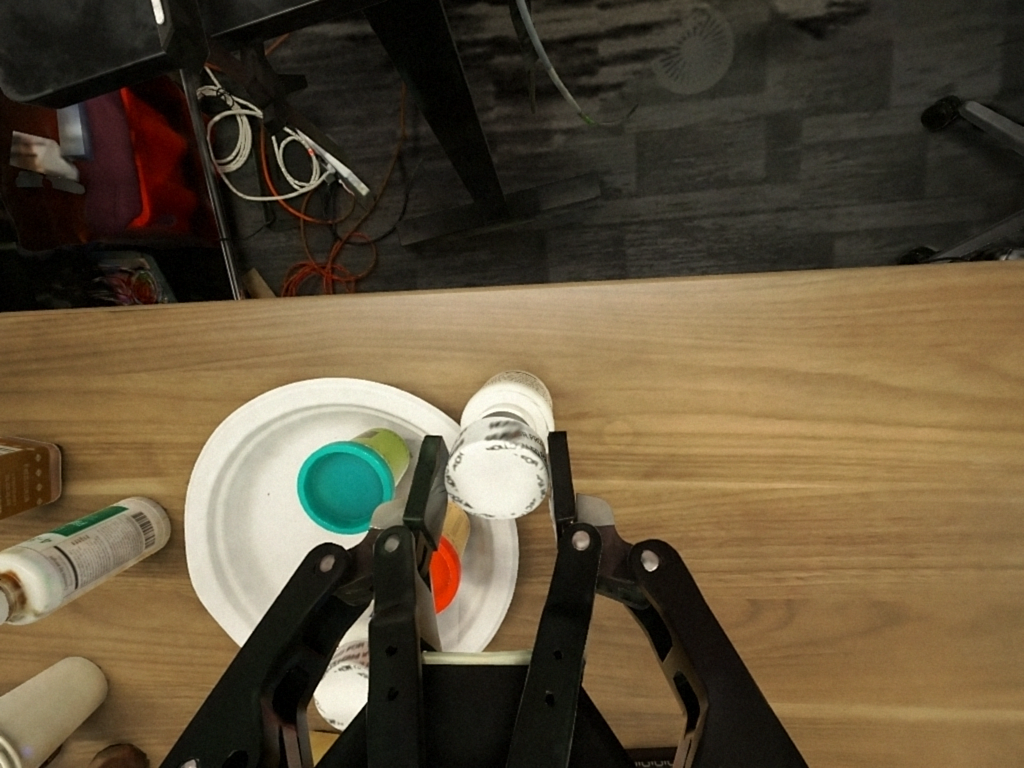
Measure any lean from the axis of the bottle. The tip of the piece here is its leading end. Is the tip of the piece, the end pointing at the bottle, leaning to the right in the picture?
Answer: No

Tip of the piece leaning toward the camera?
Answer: Yes

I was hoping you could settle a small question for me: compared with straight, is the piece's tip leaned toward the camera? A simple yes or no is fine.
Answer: Yes
